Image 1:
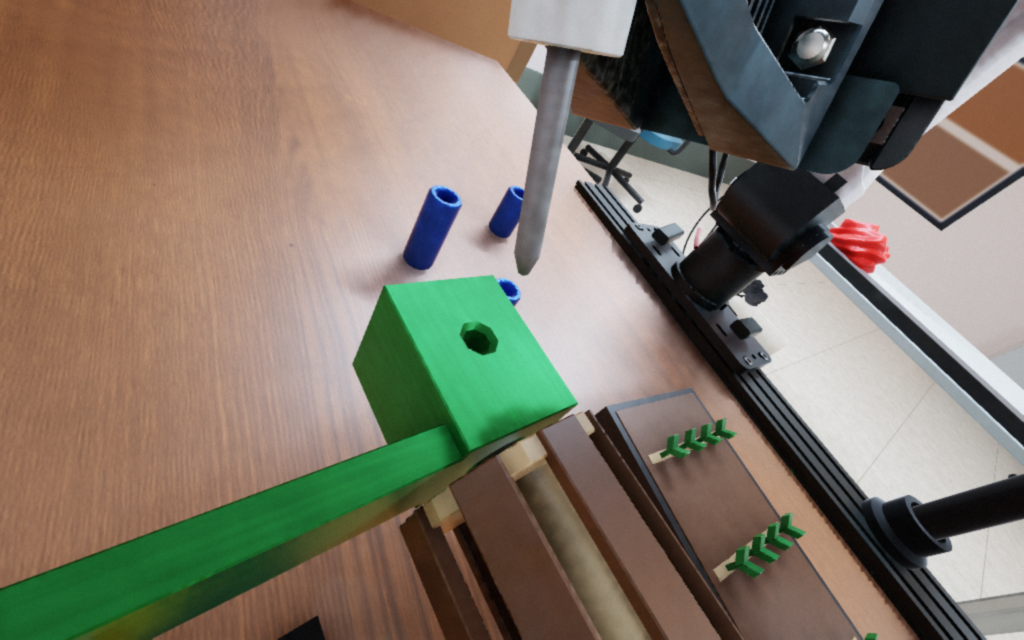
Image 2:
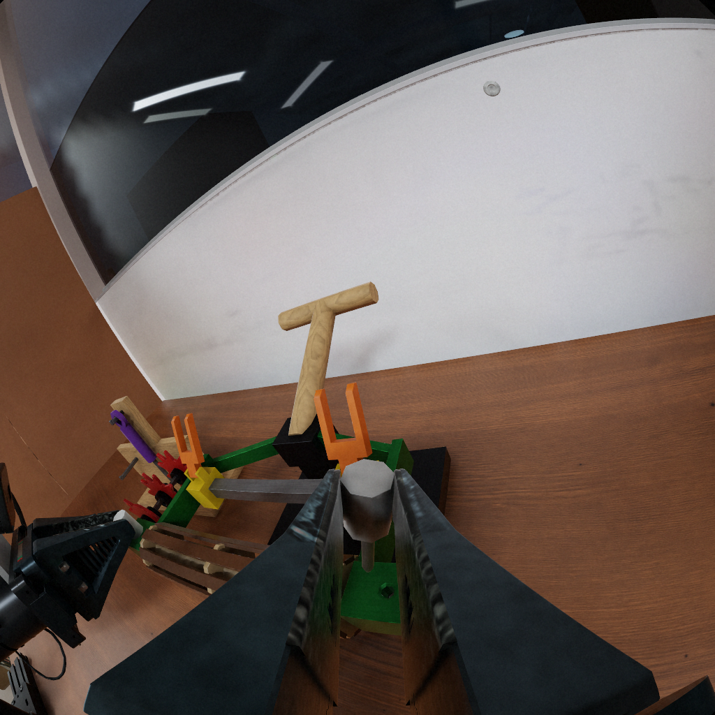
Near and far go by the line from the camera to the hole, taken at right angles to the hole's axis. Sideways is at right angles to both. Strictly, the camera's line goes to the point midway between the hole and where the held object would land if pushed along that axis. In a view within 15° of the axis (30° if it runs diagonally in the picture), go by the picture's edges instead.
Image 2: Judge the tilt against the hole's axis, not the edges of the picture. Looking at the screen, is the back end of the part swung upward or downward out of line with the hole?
upward
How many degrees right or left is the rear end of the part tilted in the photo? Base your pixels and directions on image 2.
23° right.
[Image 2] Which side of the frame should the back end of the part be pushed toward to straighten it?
Left
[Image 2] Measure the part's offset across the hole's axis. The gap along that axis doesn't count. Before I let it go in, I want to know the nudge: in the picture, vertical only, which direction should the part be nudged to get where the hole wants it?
Down
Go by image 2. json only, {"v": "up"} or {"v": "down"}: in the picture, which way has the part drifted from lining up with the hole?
{"v": "up"}
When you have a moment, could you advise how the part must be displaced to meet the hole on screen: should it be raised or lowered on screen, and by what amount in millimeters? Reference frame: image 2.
Lowered, 1.6 mm
